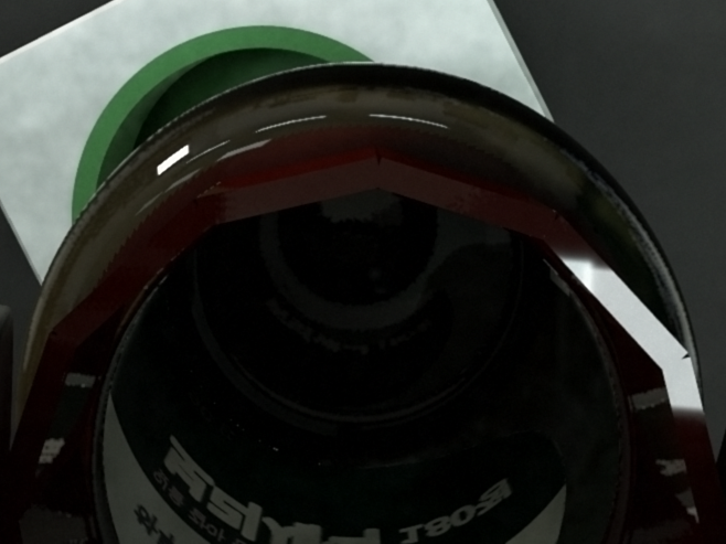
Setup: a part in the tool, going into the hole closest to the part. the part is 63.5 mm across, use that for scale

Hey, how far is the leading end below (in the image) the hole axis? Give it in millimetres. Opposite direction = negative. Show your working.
Leading end at x=359, y=255, hole at x=262, y=217
Gap along the axis ≈ 14.6 mm
Pushed straight in, it lands at x=362, y=236
Its miss has a component of 17.8 px toward the bottom of the picture
Scale that way ≈ 5.22 px/mm
Offset = 17.8 / 5.22 = 3.4 mm
So: +3.4
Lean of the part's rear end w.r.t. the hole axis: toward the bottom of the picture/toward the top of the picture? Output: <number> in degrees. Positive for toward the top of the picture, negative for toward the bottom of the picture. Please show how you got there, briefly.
Leading end at x=359, y=255
50 mm back along its center line: x=360, y=318
If it were straight, that would be at x=343, y=357
The difference has a component of 38.2 px toward the top of the picture
At about 7.82 px/mm, that's 38.2 / 7.82 = 4.9 mm
Its rear end leans asin(4.9 / 50) = 6° that way, so its leading end points toward the bottom of the picture
So: +6
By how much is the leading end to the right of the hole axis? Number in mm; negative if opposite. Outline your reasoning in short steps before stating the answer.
Leading end at x=359, y=255, hole at x=262, y=217
Gap along the axis ≈ 14.6 mm
Pushed straight in, it lands at x=362, y=236
Its miss has a component of 99.4 px to the right
Scale that way ≈ 5.23 px/mm
Offset = 99.4 / 5.23 = 19.0 mm
So: +19.0
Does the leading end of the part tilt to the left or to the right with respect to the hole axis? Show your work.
Leading end at x=359, y=255
50 mm back along its center line: x=360, y=318
If it were straight, that would be at x=343, y=357
The difference has a component of 16.1 px to the right
At about 7.86 px/mm, that's 16.1 / 7.86 = 2.0 mm
Its rear end leans asin(2.0 / 50) = 2° that way, so its leading end points to the left
So: Left
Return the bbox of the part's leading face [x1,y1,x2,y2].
[188, 85, 528, 430]
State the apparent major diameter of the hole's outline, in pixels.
340 px
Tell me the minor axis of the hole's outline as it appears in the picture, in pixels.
335 px
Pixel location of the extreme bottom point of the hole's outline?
x=263, y=386
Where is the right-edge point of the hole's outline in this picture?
x=433, y=218
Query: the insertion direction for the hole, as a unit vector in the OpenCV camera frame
[0.02, -0.02, 1.00]
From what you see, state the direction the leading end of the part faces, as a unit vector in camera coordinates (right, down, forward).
[-0.02, 0.08, 1.00]
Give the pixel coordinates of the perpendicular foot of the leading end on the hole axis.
x=251, y=236
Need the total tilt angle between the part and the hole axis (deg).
6°
